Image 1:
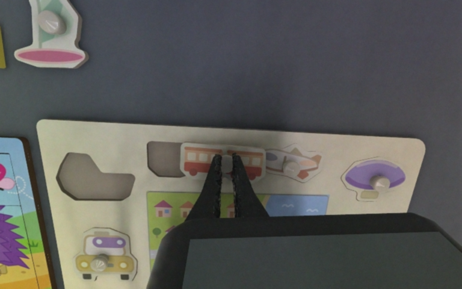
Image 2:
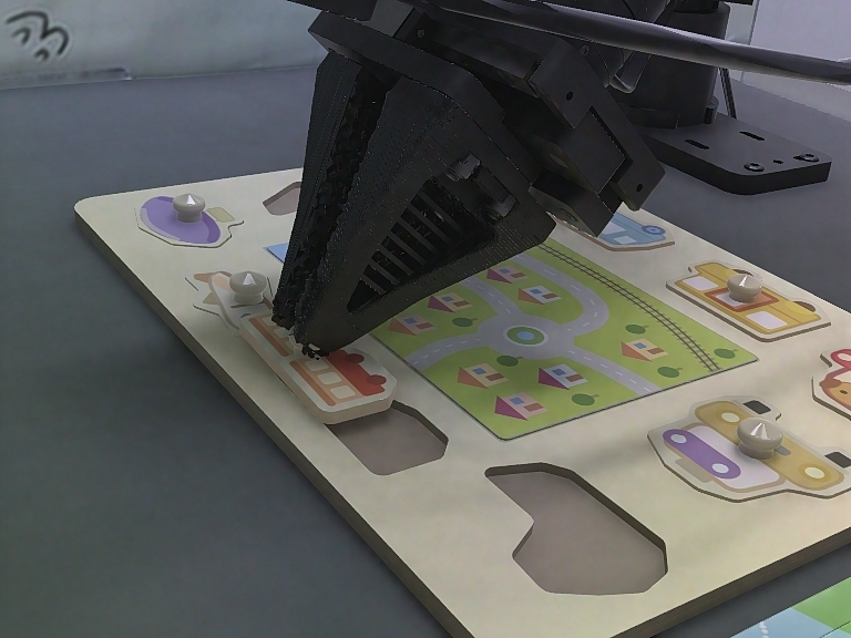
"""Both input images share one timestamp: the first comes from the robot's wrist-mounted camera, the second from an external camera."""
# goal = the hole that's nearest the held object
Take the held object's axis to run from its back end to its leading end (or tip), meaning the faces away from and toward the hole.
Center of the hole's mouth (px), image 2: (362, 407)
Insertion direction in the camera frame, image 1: [-0.05, -0.24, 0.97]
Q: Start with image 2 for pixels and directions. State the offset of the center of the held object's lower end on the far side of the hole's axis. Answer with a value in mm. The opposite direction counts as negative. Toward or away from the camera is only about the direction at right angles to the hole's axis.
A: 20.9
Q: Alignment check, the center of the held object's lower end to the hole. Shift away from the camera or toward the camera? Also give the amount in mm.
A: Toward, 20.9 mm
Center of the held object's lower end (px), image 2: (317, 363)
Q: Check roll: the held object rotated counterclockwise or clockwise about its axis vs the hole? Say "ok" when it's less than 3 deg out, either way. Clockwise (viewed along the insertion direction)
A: ok
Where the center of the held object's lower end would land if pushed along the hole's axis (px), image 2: (317, 368)
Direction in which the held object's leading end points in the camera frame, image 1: [-0.05, -0.22, 0.97]
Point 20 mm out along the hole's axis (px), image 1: (185, 171)
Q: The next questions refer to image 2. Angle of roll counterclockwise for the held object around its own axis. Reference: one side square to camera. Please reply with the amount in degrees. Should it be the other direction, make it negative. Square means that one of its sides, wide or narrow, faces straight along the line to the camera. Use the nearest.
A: 27
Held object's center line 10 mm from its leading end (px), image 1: (224, 166)
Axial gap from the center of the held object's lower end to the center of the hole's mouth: 1.8 mm
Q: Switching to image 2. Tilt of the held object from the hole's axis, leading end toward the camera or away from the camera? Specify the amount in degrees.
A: Away, 1 deg
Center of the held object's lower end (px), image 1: (223, 162)
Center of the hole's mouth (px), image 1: (190, 161)
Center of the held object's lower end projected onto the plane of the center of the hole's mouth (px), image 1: (223, 161)
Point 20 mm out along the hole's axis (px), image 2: (365, 346)
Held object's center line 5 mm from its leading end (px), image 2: (317, 349)
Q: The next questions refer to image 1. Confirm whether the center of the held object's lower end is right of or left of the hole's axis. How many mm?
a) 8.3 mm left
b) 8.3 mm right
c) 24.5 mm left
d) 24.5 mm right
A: d
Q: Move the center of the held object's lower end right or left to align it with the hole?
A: Left
